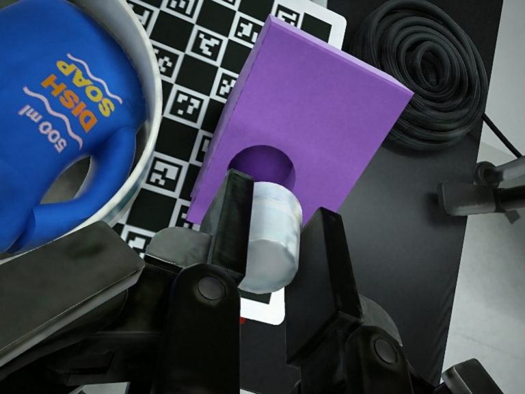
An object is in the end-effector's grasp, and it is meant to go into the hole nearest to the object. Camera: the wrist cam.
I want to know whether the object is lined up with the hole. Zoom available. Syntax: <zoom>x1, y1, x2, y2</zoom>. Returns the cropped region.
<zoom>160, 110, 380, 330</zoom>
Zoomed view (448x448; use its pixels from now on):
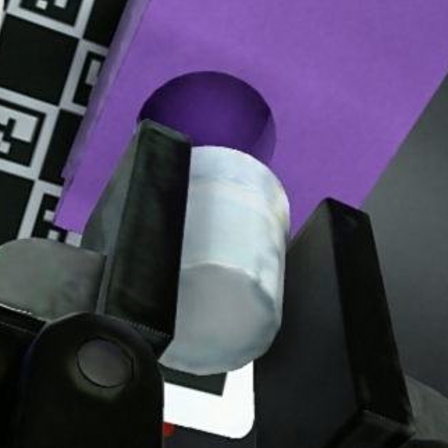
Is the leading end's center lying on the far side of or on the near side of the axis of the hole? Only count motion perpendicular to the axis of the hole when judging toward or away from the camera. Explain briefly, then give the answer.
Leading end at (207, 216), hole at (205, 138)
Gap along the axis ≈ 32.6 mm
Pushed straight in, it lands at (206, 122)
Its miss has a component of 16.5 px to the near side
Scale that way ≈ 4.77 px/mm
Offset = 16.5 / 4.77 = 3.5 mm
Answer: near side
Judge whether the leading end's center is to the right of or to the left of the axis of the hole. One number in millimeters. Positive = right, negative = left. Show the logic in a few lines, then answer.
Leading end at (207, 216), hole at (205, 138)
Gap along the axis ≈ 32.6 mm
Pushed straight in, it lands at (206, 122)
Its miss has a component of 1.3 px right
Scale that way ≈ 5.3 px/mm
Offset = 1.3 / 5.3 = 0.2 mm
Answer: 0.2
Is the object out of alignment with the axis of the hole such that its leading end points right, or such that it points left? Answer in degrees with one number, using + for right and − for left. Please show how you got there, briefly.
Leading end at (207, 216)
20 mm back along its center line: (207, 302)
If it were straight, that would be at (209, 299)
The difference has a component of 2.0 px left
At about 7.71 px/mm, that's 2.0 / 7.71 = 0.3 mm
Its back end leans asin(0.3 / 20) = 1° that way, so its leading end points right
Answer: 1
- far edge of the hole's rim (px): (205, 200)
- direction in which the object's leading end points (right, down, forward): [0.00, -0.51, 0.86]
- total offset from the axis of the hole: 3.5 mm
